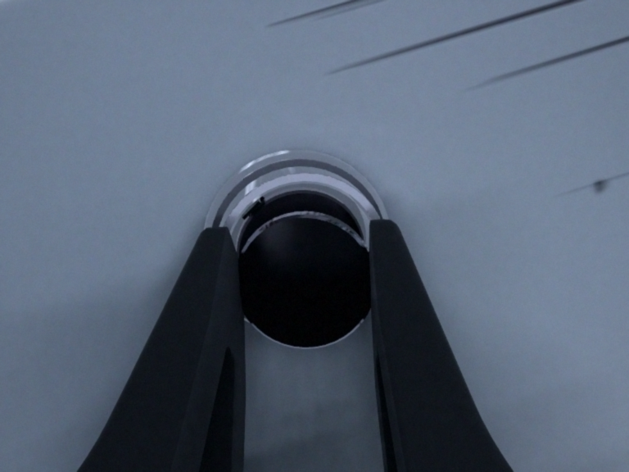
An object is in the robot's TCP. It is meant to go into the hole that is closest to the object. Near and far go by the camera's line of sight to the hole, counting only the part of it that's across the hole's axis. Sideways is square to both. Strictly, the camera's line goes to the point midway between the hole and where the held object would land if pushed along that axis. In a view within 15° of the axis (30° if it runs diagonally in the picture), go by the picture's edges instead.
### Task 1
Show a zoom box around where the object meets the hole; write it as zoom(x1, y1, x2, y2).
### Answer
zoom(130, 120, 400, 390)
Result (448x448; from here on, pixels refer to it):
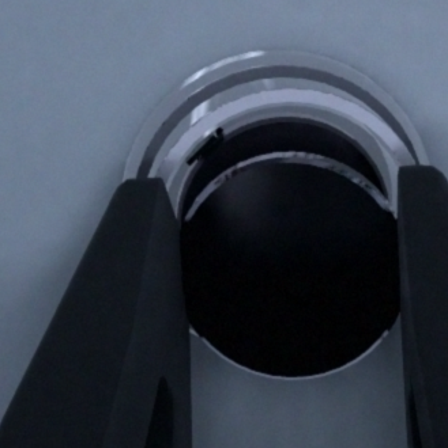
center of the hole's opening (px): (288, 229)
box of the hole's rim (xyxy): [161, 107, 409, 344]
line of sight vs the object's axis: 19°
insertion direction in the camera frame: [-0.14, -0.28, 0.95]
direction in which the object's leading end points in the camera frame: [0.03, -0.26, 0.97]
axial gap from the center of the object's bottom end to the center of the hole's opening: 2.7 mm
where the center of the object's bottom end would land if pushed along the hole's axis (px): (288, 250)

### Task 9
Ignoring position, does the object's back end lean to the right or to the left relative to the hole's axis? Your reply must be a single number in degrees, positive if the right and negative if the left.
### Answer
-9

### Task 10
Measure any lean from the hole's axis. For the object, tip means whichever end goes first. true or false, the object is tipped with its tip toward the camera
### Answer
false

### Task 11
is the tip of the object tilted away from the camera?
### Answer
yes

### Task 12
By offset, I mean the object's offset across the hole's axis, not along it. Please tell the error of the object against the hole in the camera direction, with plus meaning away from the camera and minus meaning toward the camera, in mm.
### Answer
+1.9 mm

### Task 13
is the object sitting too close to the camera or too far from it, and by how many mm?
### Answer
too far from the camera, 1.9 mm
